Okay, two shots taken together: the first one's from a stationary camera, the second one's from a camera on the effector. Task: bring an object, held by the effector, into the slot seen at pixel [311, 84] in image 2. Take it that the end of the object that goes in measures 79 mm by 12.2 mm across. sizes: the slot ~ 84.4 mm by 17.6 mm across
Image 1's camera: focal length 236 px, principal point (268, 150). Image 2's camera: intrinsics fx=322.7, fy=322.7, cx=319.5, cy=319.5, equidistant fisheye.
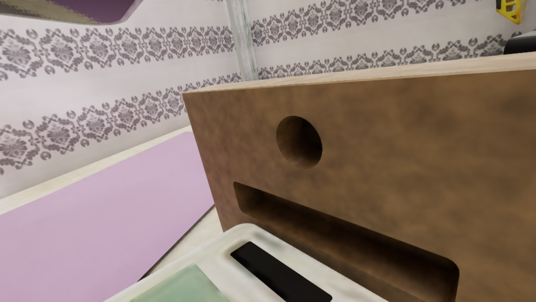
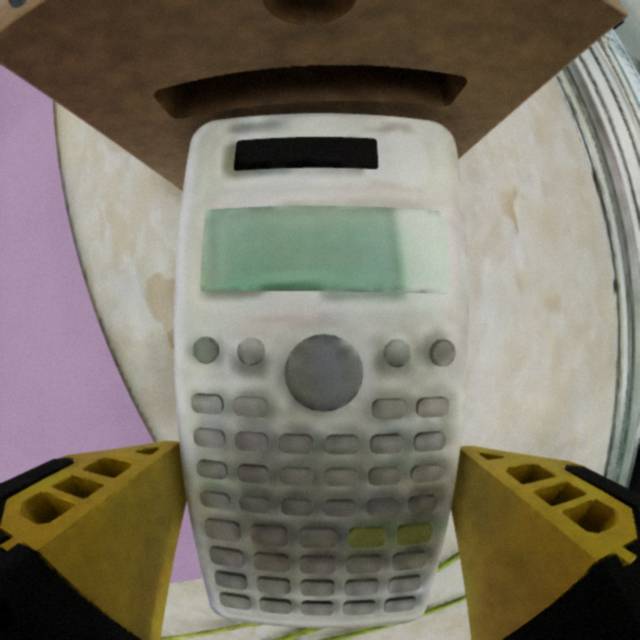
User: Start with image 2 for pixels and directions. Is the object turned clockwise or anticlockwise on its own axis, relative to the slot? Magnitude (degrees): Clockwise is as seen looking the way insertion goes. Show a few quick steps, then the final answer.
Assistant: Across its leading end, its midline runs from (208, 128) to (438, 129)
Matched to the slot, that would run from (207, 127) to (437, 131)
So it's rolled about 2° anticlockwise
So: Anticlockwise, 2°
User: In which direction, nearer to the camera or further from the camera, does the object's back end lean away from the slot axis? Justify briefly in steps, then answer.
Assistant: If it were straight, the object would be seen about 60° from end-on
It's seen about 55° from end-on
Its back end leans 60 - 55 = 5° nearer to the camera, so its leading end points further from the camera
So: Nearer
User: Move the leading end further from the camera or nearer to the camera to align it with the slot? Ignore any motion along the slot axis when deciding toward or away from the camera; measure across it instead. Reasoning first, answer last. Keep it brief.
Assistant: Image 2: leading end at (322, 121), slot at (311, 84)
Image 1: leading end at (313, 268), slot at (308, 226)
Let g be the gap along the axis, d the offset away from image 2's camera, and s the offset to the right in image 2
s ≈ 2.5 mm
In image 2 it looks 11.8 mm out along the axis: 0.8 g + 0.6 d - 0.01 s = 11.8
In image 1 it looks 11.1 mm across the axis (right is positive): 0.64 d + 0.77 s = 11.1
Solving: g = 4.0 mm, d = 14.3 mm
So: Nearer
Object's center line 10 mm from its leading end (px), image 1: (295, 285)
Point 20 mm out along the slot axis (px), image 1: (271, 264)
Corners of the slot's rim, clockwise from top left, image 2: (149, 91), (471, 77), (448, 107), (173, 120)
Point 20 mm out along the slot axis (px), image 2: (315, 147)
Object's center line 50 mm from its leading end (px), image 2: (321, 282)
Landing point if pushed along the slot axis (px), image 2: (322, 110)
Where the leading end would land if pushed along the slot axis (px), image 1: (320, 260)
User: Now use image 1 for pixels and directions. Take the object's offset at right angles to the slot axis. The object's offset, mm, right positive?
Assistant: 10.4 mm
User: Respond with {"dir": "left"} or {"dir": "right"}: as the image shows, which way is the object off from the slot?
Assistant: {"dir": "right"}
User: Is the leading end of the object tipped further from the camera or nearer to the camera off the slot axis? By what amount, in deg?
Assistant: Further, 2°
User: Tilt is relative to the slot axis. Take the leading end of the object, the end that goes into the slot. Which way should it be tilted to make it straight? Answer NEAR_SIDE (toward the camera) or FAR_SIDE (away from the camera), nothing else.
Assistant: NEAR_SIDE
